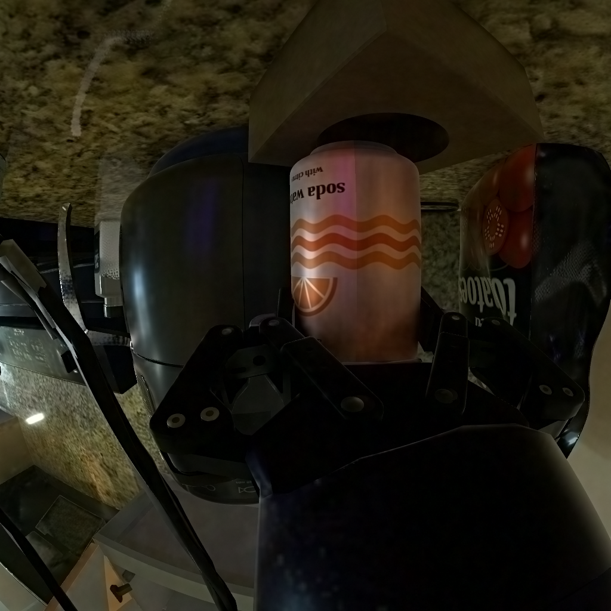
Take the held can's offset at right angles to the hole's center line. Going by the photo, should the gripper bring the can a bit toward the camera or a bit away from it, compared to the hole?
A bit toward the camera, 6.2 mm.
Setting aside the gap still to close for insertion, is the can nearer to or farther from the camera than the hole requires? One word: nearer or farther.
farther
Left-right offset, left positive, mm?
15.6 mm
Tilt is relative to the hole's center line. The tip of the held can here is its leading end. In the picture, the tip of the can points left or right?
right
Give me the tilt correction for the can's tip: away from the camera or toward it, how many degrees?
Away from the camera, 3.0°
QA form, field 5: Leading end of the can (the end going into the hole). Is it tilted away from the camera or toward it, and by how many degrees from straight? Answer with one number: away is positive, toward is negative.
-3.0°
